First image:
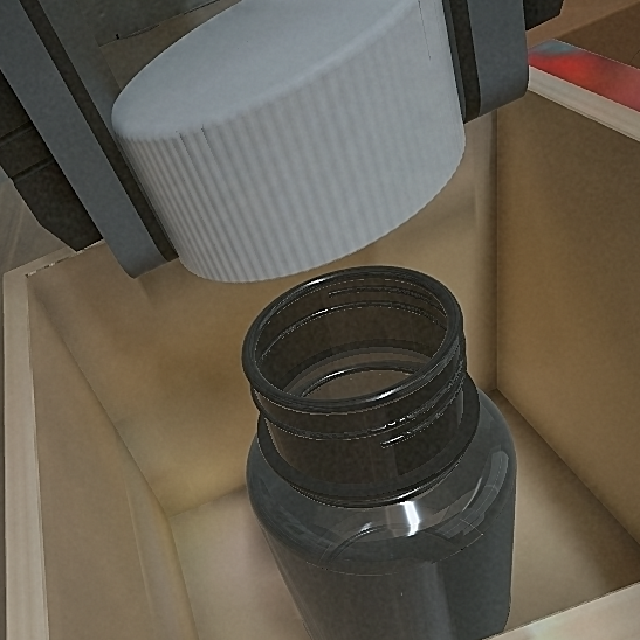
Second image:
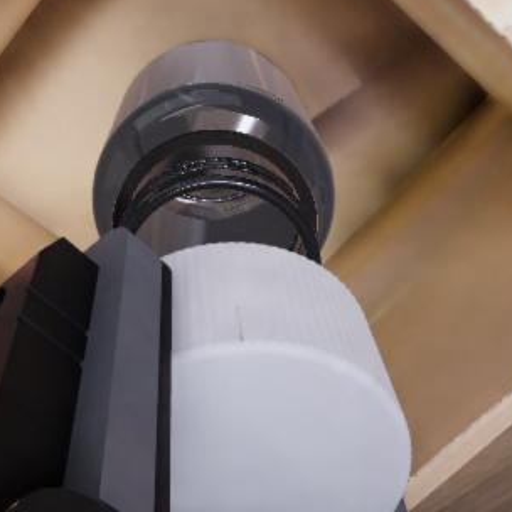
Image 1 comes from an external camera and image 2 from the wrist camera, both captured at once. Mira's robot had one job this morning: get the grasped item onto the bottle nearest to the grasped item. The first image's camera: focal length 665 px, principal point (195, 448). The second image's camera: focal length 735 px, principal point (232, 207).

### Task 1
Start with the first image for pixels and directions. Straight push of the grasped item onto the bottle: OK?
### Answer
Not yet. Swing the grasped item's back end 6.5 deg right, pivoting on its leading end. Move the grasped item 0.9 mm right. Then guide it straight on.
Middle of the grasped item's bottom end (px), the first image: (309, 189)
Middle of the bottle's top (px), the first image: (345, 328)
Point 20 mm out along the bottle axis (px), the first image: (320, 207)
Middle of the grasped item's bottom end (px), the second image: (226, 366)
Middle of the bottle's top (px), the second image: (217, 276)
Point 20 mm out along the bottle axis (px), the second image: (220, 349)
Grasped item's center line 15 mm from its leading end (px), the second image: (238, 459)
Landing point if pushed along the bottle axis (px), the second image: (222, 280)
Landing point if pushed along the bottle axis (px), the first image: (339, 331)
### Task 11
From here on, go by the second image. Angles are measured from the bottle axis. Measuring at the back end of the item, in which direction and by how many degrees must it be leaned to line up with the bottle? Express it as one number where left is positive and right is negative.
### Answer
+2.6°
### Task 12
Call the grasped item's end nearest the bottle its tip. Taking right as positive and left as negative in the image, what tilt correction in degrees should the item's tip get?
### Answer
2.6°
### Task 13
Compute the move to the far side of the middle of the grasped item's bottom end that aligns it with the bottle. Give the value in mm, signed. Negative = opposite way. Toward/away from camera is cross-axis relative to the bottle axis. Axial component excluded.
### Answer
-0.6
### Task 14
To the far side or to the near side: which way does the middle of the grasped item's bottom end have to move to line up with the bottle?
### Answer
Near side
